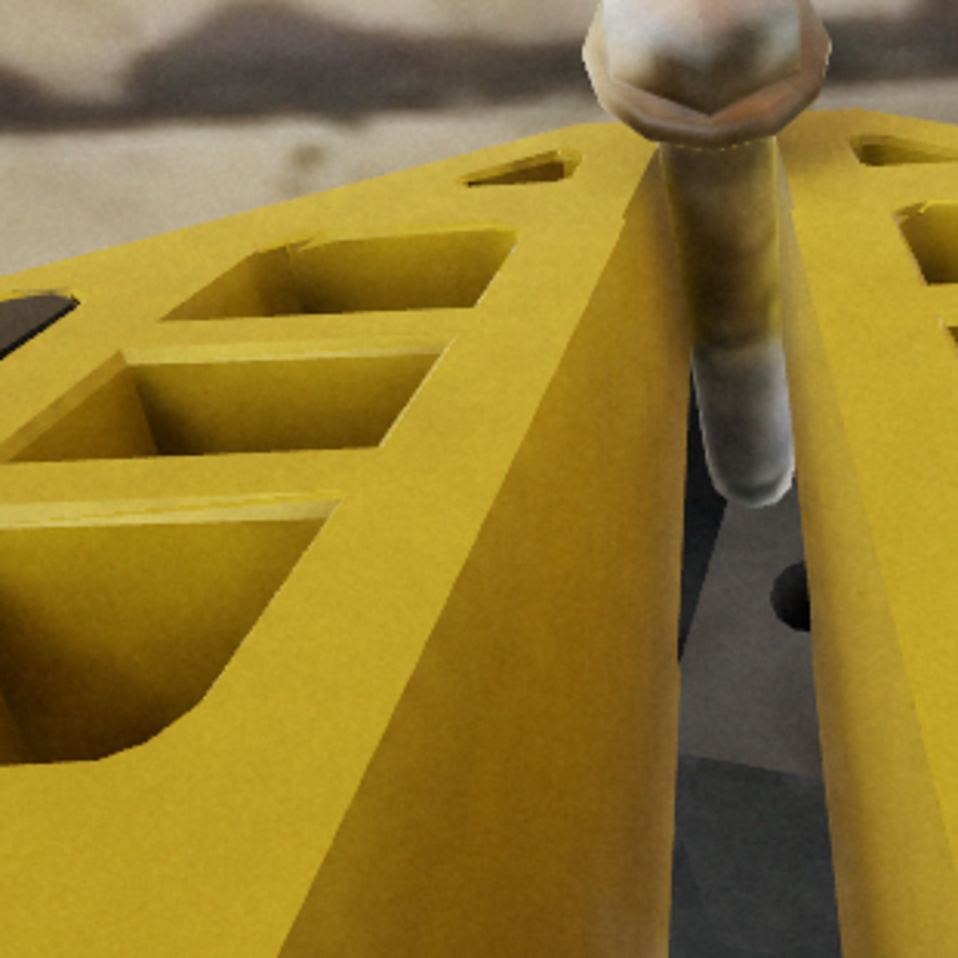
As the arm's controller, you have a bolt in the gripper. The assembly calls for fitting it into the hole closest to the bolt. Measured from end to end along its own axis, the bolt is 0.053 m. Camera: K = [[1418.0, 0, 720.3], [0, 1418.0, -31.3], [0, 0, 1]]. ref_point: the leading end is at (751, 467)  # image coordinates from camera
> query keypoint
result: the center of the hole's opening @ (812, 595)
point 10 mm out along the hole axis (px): (795, 516)
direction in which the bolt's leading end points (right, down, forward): [0.06, 0.68, 0.73]
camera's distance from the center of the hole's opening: 12.5 cm
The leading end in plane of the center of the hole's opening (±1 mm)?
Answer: no
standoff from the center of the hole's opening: 20 mm
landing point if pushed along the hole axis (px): (789, 630)
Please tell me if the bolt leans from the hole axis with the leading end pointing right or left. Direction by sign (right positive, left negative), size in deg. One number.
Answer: -3
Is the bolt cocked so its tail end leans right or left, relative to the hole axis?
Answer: right
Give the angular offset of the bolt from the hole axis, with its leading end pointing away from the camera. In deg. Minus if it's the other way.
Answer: 16
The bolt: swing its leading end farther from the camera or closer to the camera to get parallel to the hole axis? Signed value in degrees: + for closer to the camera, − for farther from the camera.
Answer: 16
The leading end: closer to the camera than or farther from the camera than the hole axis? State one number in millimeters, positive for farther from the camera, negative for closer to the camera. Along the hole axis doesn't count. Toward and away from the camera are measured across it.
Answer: -2
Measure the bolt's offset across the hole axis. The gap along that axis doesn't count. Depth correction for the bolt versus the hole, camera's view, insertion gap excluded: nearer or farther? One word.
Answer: farther
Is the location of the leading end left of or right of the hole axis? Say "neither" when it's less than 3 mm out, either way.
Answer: neither
